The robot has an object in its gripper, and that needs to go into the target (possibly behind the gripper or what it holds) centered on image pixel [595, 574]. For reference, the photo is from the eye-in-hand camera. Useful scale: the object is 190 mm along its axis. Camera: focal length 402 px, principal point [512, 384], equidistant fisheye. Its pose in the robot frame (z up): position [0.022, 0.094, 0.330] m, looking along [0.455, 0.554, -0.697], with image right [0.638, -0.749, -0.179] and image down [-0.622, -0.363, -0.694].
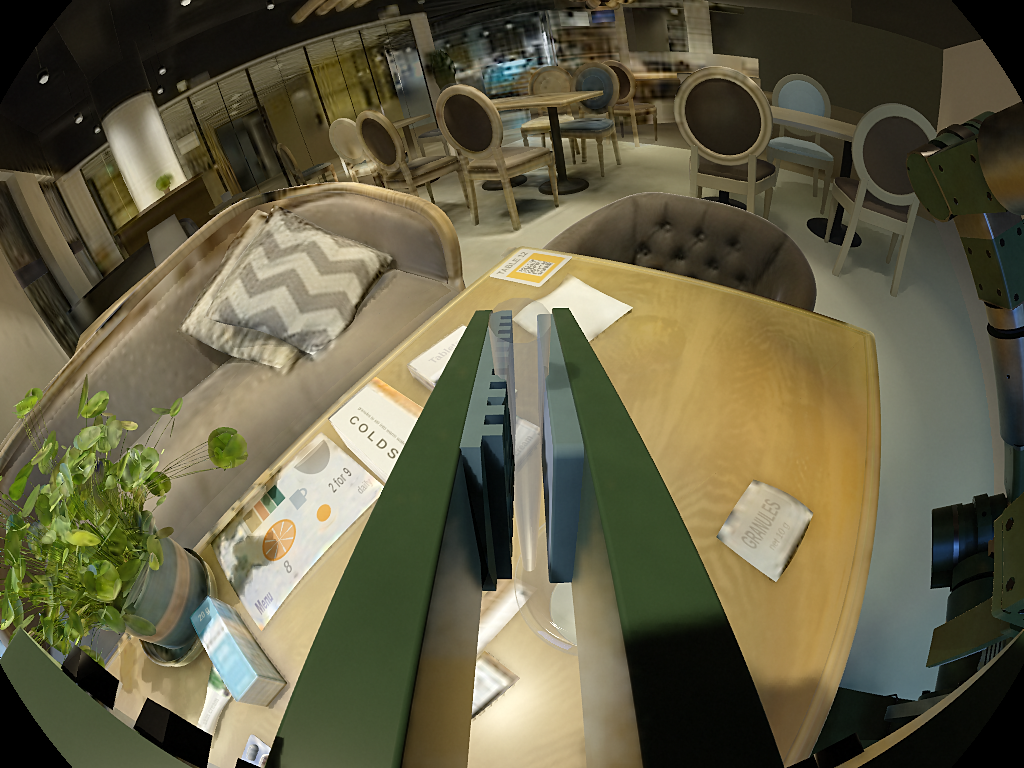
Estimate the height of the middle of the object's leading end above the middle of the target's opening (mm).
7.0
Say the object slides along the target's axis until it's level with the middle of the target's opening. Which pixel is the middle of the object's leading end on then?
[531, 568]
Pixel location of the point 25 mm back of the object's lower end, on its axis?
[529, 557]
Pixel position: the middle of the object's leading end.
[529, 564]
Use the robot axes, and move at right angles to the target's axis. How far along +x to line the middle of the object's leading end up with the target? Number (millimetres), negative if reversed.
17.7
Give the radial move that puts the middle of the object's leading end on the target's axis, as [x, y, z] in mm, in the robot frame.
[17.7, -31.4, 0.0]
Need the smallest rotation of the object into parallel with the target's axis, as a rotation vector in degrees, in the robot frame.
[-13, 4, 0]
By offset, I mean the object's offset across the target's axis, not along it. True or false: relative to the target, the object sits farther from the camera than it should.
True
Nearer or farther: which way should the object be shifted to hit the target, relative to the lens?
Nearer
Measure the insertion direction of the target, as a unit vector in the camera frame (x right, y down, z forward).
[0.18, 0.69, 0.70]
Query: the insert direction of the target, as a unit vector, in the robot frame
[0.00, 0.00, -1.00]
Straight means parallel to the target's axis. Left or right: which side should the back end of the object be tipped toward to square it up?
Left
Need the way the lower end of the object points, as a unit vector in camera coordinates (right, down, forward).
[0.04, 0.56, 0.83]
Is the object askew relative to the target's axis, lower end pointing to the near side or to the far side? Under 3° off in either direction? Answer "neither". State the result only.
Far side
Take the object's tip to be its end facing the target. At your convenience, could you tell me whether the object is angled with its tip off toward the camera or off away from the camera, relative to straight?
Away
